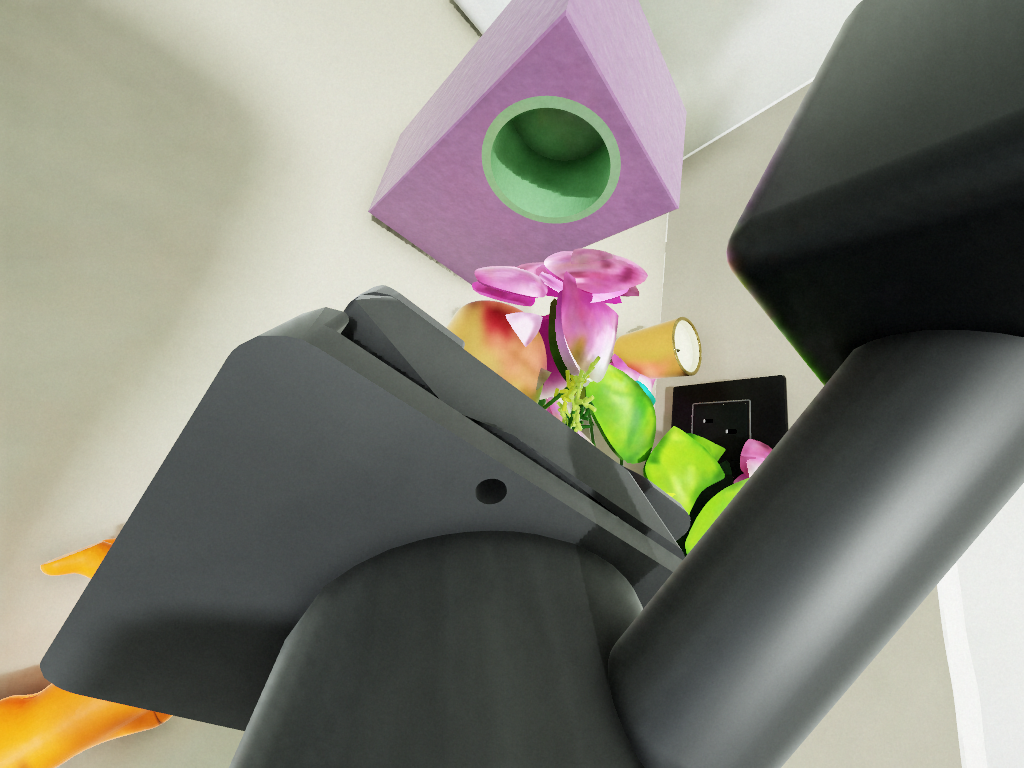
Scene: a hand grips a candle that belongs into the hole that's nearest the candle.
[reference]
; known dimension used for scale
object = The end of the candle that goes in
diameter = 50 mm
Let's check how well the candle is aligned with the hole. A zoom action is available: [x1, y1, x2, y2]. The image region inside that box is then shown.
[290, 80, 720, 510]
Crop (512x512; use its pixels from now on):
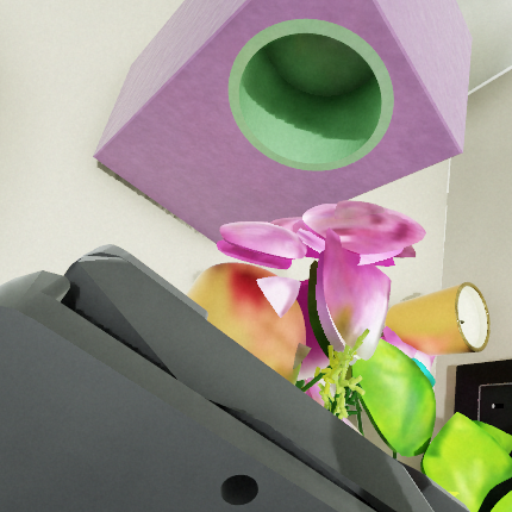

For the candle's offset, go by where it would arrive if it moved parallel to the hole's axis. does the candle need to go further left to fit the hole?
no

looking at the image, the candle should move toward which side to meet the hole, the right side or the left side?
the right side

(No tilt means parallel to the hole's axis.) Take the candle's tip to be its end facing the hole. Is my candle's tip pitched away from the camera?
Yes.

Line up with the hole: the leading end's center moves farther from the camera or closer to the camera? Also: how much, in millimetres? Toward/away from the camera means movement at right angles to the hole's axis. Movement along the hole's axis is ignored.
closer, 30.7 mm

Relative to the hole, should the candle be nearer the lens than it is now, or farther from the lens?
Nearer

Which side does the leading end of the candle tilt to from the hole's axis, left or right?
right

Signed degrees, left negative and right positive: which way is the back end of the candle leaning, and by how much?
-9°

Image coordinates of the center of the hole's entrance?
(308,108)

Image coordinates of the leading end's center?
(253,307)

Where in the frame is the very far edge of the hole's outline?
(295,161)

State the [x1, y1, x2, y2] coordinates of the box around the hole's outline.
[239, 33, 381, 163]

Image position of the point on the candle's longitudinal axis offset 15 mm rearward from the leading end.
(239,337)

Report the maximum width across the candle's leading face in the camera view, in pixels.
123 px

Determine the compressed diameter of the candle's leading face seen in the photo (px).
76 px

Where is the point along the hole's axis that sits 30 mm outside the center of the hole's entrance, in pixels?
(292,175)

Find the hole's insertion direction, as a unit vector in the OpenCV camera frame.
[0.20, -0.93, 0.30]

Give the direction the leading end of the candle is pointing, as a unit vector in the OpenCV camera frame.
[0.32, -0.78, 0.53]

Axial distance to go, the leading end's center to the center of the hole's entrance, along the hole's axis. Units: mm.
66.5 mm

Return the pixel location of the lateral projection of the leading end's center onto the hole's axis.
(271,269)

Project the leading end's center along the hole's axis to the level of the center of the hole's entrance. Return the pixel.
(286,168)
